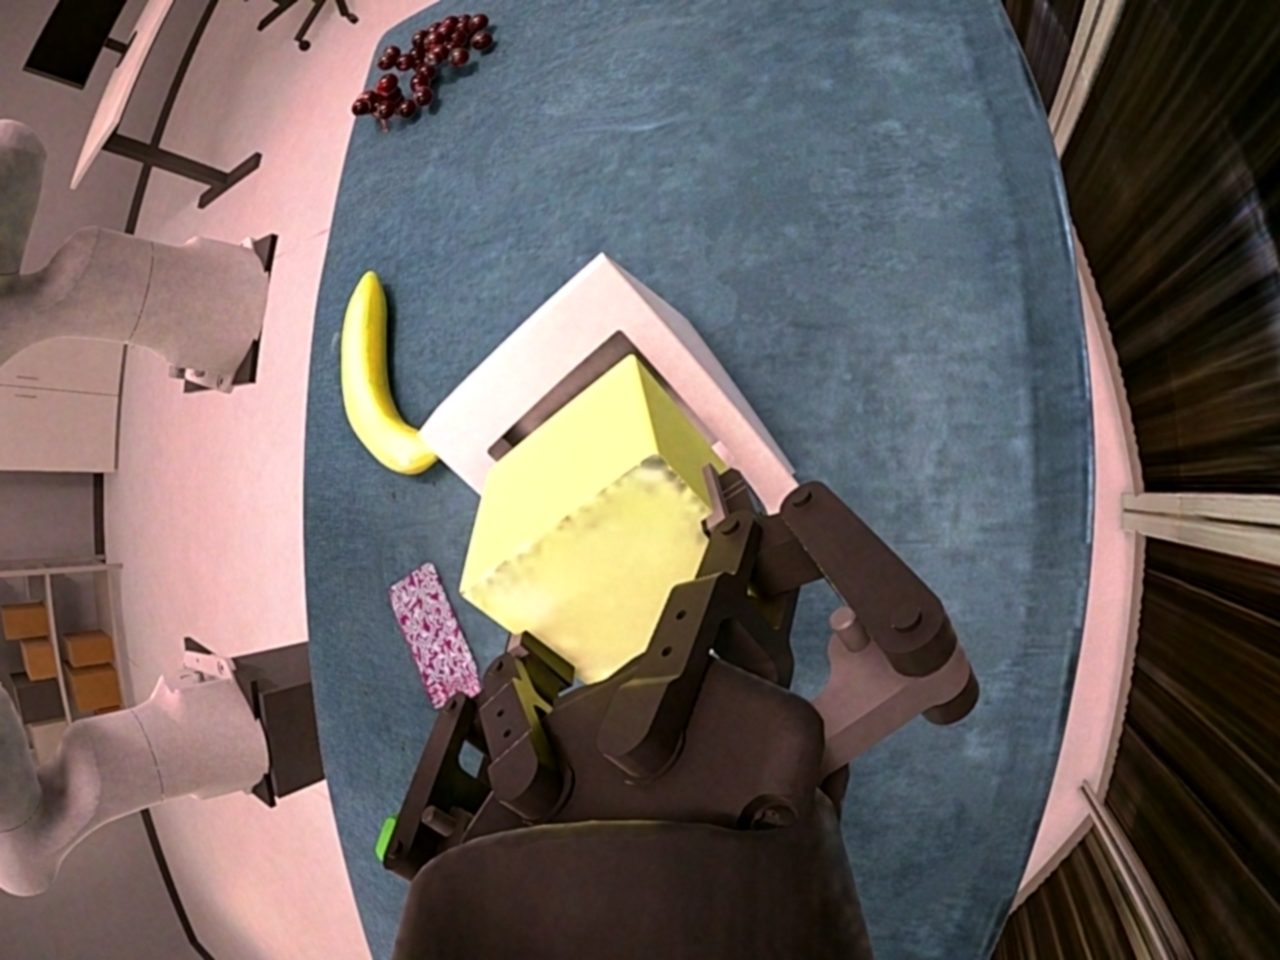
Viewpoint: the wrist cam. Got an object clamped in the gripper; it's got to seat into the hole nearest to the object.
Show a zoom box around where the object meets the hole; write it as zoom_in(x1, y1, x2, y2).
zoom_in(430, 270, 850, 690)
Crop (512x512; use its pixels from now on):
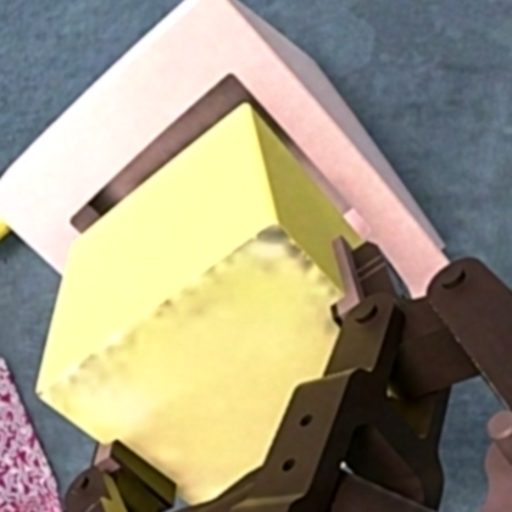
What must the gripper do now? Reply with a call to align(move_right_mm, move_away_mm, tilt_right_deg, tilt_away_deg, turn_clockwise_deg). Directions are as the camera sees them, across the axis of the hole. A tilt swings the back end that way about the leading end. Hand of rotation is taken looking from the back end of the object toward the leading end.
align(-1.2, -3.4, 0, -7, -2)
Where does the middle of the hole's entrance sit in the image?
[221, 225]
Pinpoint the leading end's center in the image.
[228, 251]
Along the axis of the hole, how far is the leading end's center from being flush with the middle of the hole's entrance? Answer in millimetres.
13.7 mm
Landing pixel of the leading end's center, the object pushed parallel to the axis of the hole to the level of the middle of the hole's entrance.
[226, 234]
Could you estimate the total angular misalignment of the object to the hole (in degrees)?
7°
